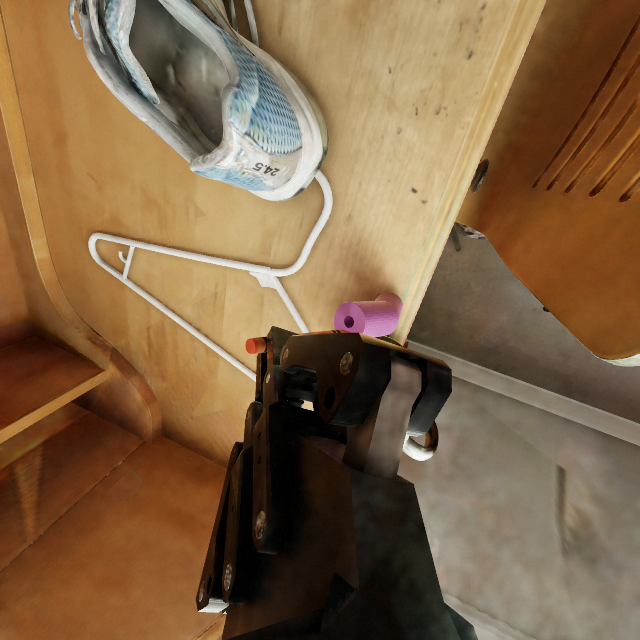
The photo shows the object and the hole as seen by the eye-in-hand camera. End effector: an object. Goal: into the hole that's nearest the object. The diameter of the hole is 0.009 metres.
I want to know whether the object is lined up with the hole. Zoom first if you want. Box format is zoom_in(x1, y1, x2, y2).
zoom_in(300, 290, 400, 390)
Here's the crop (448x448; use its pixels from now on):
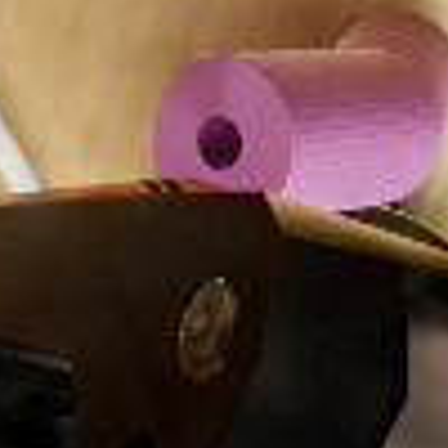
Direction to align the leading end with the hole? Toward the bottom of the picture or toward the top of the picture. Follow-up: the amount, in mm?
Up, 9.0 mm
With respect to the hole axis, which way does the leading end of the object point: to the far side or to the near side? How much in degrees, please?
Can't tell exactly from this view: probably between 13 degrees to the near side and 22 degrees to the far side. I'd look again from closer, or from another side.
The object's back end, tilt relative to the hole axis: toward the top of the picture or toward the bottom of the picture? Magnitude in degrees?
Hard to tell from this view: somewhere between 17 degrees up and 17 degrees down. A closer look or another angle would help.
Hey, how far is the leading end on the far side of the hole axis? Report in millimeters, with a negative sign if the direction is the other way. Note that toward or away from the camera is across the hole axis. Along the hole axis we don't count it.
-2.6
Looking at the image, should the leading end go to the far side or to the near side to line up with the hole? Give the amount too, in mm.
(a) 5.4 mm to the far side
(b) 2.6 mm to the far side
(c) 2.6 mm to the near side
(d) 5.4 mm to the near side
b
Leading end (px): (225, 198)
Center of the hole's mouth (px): (219, 142)
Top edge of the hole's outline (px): (215, 115)
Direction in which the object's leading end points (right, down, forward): [0.64, -0.03, 0.77]
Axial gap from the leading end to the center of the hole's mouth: 3.6 mm
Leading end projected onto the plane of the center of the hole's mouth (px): (239, 196)
